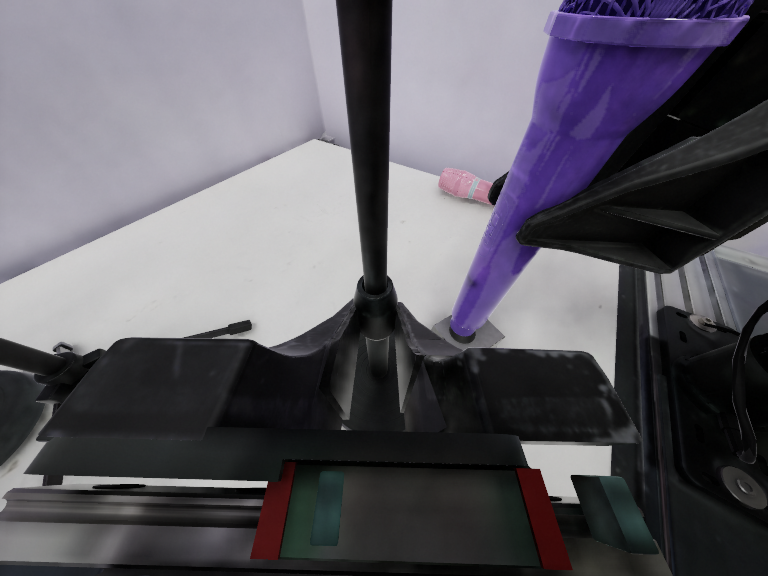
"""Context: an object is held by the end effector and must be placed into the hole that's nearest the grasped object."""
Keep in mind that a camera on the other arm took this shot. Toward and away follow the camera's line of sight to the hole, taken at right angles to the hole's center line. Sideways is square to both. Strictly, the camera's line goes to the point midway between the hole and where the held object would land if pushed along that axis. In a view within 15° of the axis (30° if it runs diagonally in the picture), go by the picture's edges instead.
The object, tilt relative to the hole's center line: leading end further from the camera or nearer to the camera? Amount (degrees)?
0 degrees
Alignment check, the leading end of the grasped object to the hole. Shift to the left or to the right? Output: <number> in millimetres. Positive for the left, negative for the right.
-2.9
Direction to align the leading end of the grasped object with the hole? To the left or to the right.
Right
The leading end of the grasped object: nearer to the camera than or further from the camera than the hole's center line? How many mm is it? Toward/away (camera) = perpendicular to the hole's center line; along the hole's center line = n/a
Further, 3.5 mm
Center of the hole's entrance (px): [462, 331]
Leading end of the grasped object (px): [462, 325]
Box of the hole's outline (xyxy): [449, 320, 475, 343]
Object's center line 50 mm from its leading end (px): [478, 297]
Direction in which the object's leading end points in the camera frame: [0.00, 0.61, 0.80]
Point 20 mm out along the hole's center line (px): [468, 321]
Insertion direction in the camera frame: [0.00, 0.61, 0.79]
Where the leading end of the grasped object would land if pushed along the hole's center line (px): [461, 327]
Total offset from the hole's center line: 4.5 mm
